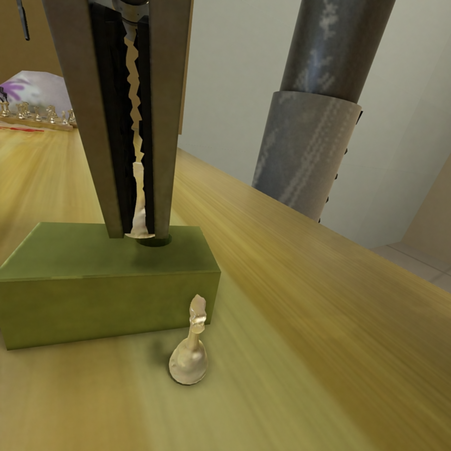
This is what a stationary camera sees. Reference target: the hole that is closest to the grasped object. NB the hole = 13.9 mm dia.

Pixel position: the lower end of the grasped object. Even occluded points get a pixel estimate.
(142, 231)

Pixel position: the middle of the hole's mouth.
(154, 237)

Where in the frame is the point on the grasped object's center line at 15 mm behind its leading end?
(141, 190)

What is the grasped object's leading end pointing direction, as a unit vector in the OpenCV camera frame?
[-0.09, 0.94, 0.33]

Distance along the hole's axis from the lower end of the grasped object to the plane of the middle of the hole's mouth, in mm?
5.0 mm

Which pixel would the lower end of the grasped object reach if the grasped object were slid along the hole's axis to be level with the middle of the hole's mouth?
(142, 243)

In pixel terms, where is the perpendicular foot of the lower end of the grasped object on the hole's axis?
(154, 226)

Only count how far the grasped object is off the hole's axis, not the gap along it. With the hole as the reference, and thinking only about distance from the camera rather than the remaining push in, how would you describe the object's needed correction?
Further from the camera

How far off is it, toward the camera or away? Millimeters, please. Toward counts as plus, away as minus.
+4.8 mm

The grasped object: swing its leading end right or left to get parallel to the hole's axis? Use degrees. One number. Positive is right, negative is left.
-3

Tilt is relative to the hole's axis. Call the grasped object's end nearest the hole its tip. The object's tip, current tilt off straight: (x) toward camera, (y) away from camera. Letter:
x

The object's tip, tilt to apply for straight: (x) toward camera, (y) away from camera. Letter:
y
